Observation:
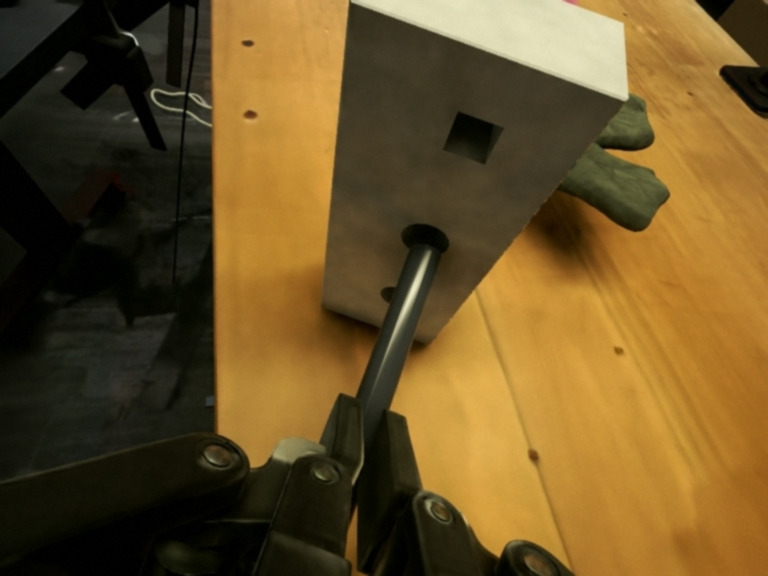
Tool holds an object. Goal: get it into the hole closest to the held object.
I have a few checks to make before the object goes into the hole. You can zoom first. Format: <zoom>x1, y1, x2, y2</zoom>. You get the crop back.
<zoom>360, 210, 520, 370</zoom>
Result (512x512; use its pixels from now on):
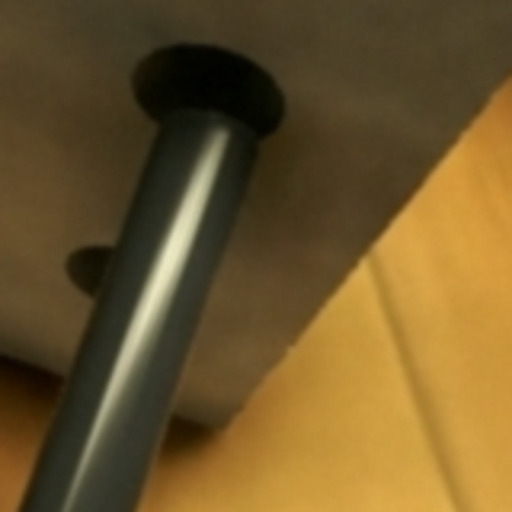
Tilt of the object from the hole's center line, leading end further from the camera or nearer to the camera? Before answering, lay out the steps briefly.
If it were straight, the object would be seen about 52° from end-on
It's seen about 66° from end-on
Its back end leans 66 - 52 = 14° further from the camera, so its leading end points nearer to the camera
Final answer: Nearer
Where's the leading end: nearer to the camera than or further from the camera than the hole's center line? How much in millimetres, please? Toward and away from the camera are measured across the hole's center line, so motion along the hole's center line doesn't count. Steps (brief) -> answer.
Leading end at (214, 125), hole at (207, 97)
Gap along the axis ≈ 2.9 mm
Pushed straight in, it lands at (220, 105)
Its miss has a component of 3.8 px further from the camera
Scale that way ≈ 5.76 px/mm
Offset = 3.8 / 5.76 = 0.7 mm
Final answer: 0.7 mm further
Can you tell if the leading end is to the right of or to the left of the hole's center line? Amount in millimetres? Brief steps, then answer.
Leading end at (214, 125), hole at (207, 97)
Gap along the axis ≈ 2.9 mm
Pushed straight in, it lands at (220, 105)
Its miss has a component of 15.0 px to the right
Scale that way ≈ 9.13 px/mm
Offset = 15.0 / 9.13 = 1.6 mm
Final answer: 1.6 mm right
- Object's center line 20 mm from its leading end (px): (156, 292)
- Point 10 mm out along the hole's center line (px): (186, 168)
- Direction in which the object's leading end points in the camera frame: [0.33, -0.90, 0.28]
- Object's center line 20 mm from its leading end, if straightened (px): (170, 277)
